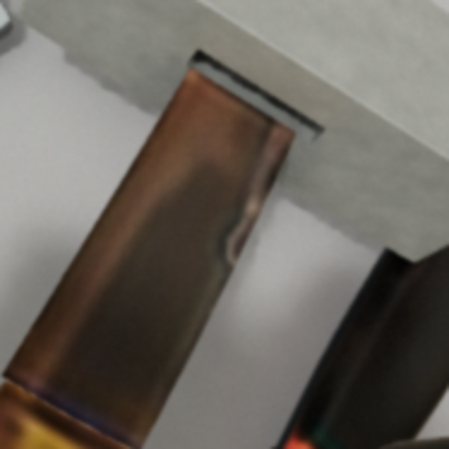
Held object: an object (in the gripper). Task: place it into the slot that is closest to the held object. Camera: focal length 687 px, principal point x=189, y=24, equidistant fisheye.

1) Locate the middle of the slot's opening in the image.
x=255, y=97

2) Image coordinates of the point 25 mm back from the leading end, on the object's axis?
x=183, y=213

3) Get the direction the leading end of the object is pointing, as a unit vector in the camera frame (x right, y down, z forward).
[0.43, -0.67, 0.60]

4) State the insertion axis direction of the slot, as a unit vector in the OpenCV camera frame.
[0.40, -0.63, 0.67]

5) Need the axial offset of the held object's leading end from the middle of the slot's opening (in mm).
0.8

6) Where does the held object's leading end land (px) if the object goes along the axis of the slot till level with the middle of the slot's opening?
x=244, y=98

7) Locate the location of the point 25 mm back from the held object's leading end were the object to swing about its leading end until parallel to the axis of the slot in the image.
x=188, y=210

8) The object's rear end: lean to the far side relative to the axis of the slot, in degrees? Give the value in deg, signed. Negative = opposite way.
4.7

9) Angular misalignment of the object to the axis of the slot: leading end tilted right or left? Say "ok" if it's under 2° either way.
ok

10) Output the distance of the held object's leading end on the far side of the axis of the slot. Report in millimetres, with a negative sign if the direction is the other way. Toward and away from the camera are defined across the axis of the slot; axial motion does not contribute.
1.6

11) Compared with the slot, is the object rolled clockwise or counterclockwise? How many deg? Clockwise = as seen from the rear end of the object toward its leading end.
0.7° counterclockwise

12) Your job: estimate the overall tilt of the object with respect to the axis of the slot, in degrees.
4.8
